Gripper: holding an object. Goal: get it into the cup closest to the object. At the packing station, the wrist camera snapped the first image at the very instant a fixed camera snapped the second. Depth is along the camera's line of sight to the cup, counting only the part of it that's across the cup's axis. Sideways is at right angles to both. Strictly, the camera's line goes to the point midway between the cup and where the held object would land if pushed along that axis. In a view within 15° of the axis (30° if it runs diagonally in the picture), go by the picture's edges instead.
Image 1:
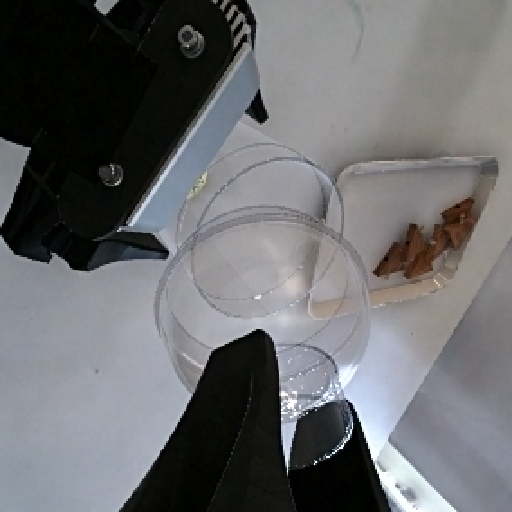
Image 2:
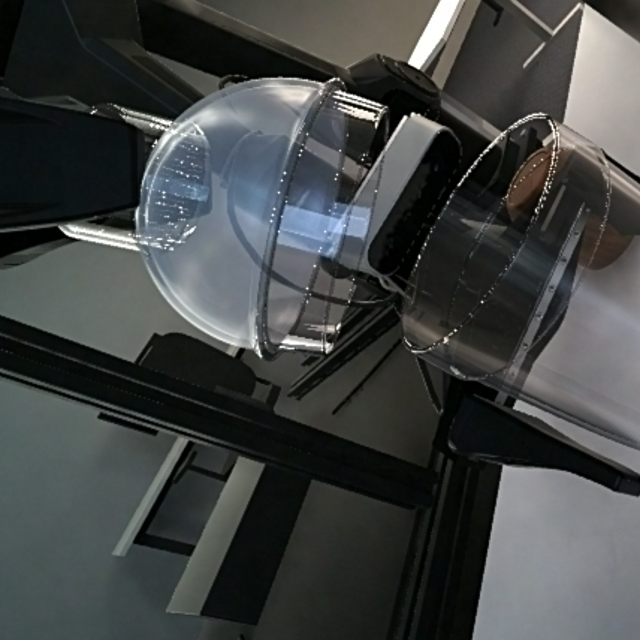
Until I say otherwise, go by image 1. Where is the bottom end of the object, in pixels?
(259, 291)

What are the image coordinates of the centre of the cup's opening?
(273, 247)

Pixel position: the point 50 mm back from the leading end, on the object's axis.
(277, 377)

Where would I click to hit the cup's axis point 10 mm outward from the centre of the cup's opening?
(283, 256)

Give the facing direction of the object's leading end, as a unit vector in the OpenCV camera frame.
[-0.13, -0.67, 0.73]

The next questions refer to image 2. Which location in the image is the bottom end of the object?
(360, 231)

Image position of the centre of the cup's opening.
(470, 226)

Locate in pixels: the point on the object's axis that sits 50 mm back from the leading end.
(188, 191)

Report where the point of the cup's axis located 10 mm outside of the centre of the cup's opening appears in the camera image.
(444, 210)

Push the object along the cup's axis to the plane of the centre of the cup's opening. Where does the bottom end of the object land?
(433, 270)

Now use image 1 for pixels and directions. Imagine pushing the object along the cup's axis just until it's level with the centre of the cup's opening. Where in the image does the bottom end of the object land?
(233, 261)

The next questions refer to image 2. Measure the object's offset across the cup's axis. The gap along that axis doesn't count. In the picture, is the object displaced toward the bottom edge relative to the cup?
Yes

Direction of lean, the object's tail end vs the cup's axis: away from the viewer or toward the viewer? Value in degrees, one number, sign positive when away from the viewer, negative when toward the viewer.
12

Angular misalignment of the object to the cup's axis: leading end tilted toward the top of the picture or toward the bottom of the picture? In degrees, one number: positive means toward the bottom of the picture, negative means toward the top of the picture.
-16

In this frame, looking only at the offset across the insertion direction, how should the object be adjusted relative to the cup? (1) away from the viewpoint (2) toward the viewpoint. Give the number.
2
